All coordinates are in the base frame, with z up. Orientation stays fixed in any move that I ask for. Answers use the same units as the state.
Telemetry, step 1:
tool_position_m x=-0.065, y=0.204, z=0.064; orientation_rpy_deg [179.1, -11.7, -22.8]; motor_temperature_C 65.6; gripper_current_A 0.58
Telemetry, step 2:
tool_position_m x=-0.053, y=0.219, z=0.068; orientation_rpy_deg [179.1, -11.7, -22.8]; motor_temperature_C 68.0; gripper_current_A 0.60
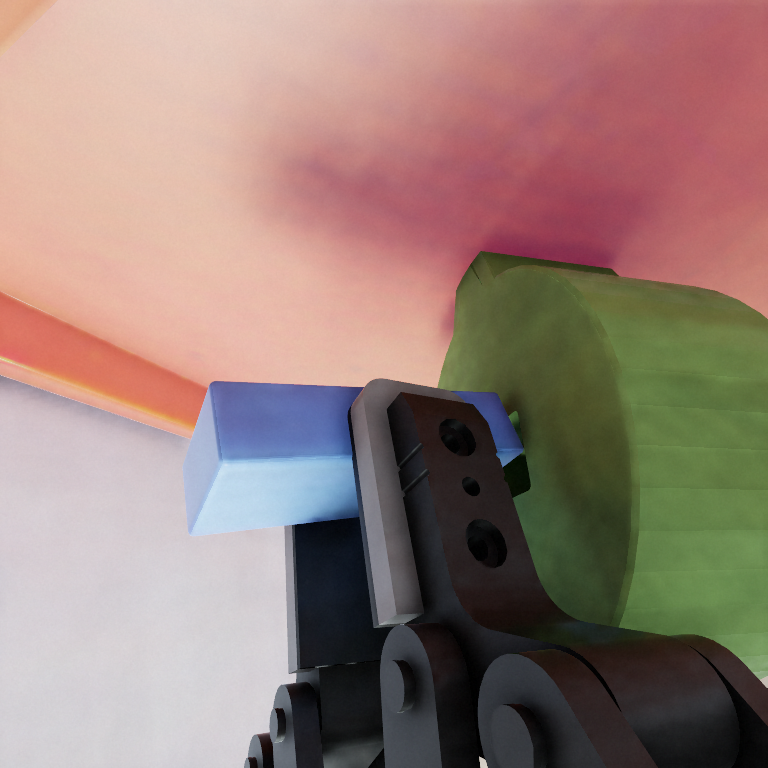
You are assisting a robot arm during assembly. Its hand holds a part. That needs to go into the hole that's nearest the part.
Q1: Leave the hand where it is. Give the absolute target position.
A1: x=-0.053, y=0.219, z=0.068
